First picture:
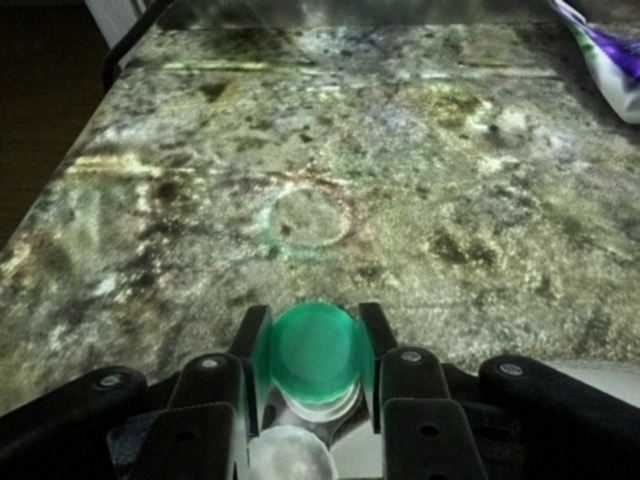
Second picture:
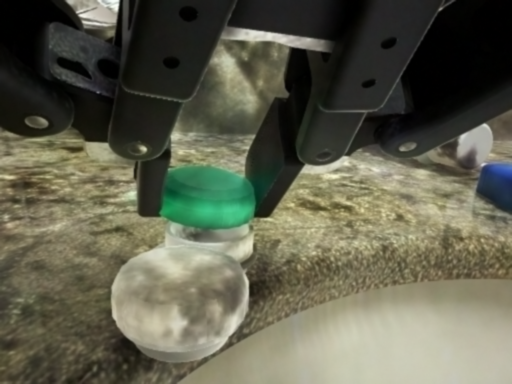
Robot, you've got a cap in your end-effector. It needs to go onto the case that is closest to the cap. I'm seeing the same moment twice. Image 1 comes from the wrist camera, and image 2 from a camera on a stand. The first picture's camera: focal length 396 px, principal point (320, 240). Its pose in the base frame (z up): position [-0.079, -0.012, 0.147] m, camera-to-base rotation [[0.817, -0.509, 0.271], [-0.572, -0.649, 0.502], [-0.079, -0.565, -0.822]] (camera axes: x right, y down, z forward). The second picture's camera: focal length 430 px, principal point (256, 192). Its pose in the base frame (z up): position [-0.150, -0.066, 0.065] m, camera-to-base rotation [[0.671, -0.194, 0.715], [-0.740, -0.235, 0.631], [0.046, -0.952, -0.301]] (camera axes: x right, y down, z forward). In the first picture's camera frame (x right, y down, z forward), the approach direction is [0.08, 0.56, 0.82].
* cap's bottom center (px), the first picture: (314, 353)
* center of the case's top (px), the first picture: (318, 374)
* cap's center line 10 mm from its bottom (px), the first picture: (314, 344)
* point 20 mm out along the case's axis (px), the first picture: (313, 354)
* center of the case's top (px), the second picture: (210, 226)
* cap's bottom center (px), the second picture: (204, 207)
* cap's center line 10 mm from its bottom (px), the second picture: (208, 178)
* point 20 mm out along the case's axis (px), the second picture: (211, 163)
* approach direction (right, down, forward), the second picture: [-0.05, 0.95, 0.30]
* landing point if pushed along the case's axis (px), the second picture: (204, 219)
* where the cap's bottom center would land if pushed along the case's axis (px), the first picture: (315, 357)

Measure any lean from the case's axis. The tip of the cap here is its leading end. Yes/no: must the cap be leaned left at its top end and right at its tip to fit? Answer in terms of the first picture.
yes

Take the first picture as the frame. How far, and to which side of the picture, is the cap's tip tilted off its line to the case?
4.3° to the left

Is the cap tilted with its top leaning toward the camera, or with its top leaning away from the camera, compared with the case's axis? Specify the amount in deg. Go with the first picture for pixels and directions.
toward, 5.2°

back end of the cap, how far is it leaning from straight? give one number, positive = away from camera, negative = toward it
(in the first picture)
-5.2°

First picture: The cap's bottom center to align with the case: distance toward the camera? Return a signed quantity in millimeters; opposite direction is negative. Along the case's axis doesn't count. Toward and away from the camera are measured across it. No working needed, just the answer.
+6

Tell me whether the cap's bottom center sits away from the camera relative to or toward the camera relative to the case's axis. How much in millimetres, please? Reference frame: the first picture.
away, 6 mm
